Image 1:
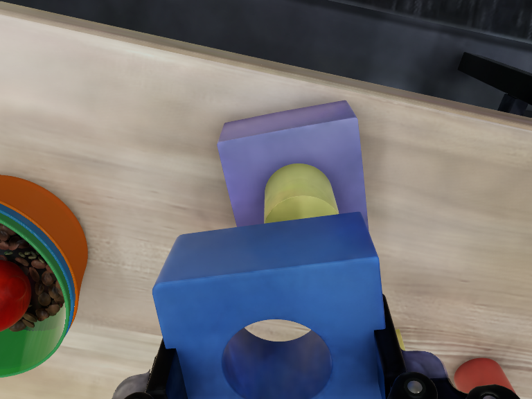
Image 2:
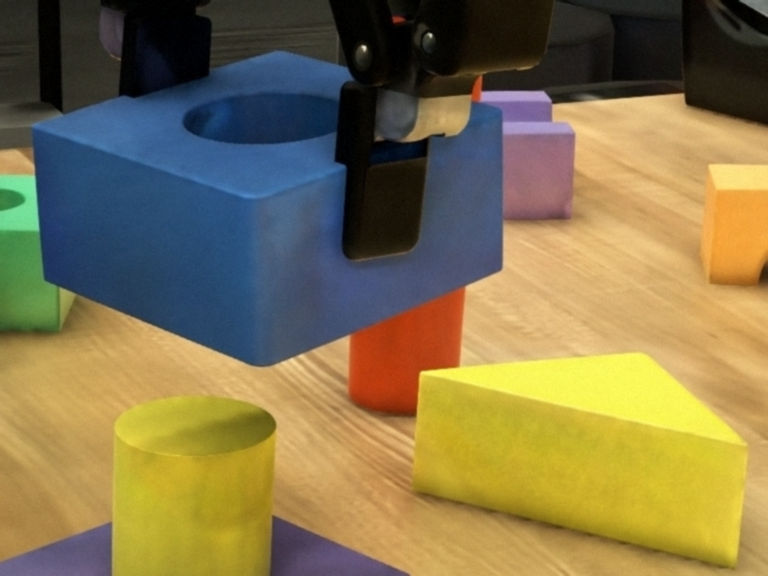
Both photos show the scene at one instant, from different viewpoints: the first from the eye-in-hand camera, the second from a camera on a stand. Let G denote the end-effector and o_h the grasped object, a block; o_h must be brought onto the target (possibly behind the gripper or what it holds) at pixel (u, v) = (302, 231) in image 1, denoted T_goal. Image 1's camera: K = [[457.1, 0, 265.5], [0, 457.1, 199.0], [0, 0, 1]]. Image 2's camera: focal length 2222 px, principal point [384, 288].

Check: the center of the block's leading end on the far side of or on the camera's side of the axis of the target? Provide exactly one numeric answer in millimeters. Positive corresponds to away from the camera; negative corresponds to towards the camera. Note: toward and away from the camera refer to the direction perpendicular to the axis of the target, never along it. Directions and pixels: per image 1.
13

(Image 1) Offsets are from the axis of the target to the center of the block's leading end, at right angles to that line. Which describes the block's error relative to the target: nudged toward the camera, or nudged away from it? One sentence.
It's nudged away from the camera.

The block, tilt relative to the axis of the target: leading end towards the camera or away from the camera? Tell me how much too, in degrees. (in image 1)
away, 5°

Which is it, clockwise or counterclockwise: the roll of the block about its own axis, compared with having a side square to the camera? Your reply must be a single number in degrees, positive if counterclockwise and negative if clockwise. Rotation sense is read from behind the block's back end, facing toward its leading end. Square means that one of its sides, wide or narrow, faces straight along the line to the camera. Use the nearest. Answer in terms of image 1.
10

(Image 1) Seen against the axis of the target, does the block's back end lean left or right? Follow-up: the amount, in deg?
left, 1°

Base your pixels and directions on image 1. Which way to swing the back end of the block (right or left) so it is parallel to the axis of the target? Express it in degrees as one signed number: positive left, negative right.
-1

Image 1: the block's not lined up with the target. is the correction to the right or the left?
to the right

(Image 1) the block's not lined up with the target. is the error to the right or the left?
to the left
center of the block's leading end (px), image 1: [279, 304]
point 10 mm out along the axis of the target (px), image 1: [303, 242]
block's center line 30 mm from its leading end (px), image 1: [277, 350]
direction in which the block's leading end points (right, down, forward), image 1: [0.04, -0.35, 0.94]
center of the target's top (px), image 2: [197, 424]
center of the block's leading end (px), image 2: [275, 275]
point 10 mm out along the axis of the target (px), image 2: [196, 384]
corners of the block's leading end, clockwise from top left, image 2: [41, 281], [286, 195], [511, 269], [263, 372]
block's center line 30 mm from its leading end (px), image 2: [269, 150]
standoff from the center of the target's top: 37 mm
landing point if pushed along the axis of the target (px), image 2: [274, 427]
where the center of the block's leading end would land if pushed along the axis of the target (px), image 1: [278, 256]
